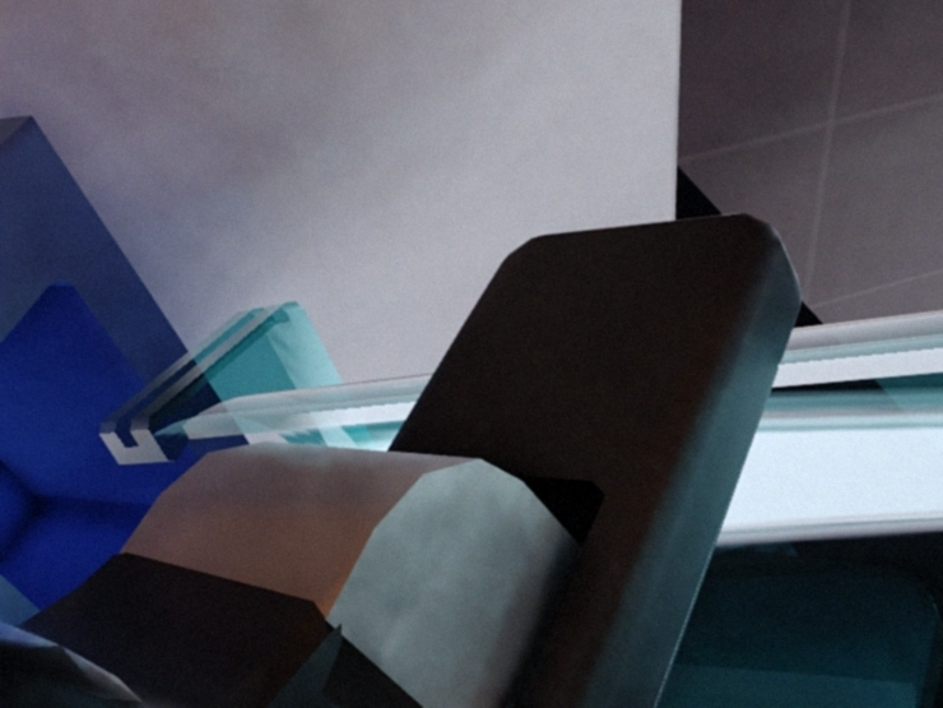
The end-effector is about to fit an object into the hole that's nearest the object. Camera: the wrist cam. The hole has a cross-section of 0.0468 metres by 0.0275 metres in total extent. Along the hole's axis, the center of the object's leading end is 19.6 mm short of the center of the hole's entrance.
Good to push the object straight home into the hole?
Not yet. Tilt the object's back end 4° down in the image and 14° away from the camera, pivoting on its leading end. Roll it 14° counterclockwise, as seen from its back end. Shift the object 4.8 mm towards the camera. Then push it straight in.
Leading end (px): [274, 520]
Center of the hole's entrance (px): [107, 503]
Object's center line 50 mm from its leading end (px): [693, 514]
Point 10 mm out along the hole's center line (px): [177, 509]
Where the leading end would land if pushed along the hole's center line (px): [135, 507]
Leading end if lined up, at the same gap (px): [250, 515]
